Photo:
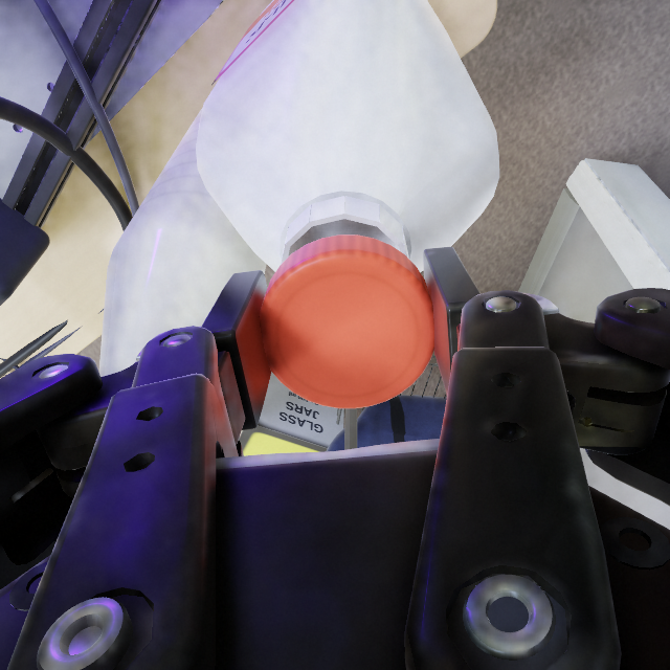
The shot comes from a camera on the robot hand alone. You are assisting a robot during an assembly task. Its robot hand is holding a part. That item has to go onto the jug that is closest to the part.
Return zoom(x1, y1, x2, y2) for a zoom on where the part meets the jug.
zoom(210, 160, 480, 430)
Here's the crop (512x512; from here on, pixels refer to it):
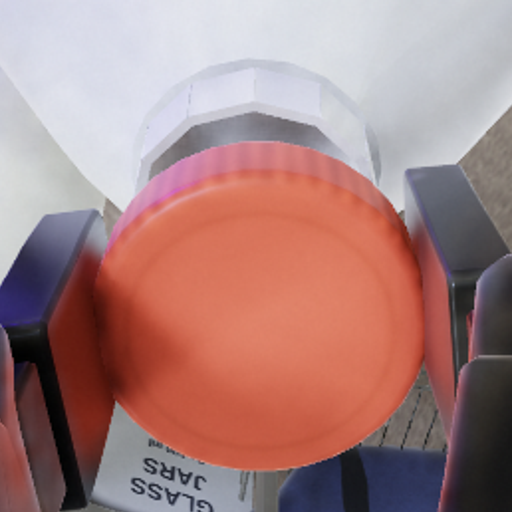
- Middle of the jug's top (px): (253, 213)
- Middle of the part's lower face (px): (259, 288)
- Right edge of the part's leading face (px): (416, 291)
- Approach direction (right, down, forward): [0.03, -0.67, 0.74]
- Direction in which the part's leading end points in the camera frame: [0.02, -0.48, 0.88]
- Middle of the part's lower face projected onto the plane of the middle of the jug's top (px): (260, 218)
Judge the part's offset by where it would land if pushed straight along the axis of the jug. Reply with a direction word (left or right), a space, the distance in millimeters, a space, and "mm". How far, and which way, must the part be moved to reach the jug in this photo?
left 1.0 mm
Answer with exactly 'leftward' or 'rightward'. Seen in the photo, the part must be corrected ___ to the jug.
leftward
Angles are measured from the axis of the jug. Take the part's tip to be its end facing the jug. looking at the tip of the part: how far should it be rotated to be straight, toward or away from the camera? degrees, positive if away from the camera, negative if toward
-13°
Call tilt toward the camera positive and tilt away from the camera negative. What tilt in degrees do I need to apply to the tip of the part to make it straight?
+13°
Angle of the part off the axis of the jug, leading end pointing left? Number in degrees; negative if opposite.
0
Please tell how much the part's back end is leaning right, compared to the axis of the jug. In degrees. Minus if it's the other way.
0
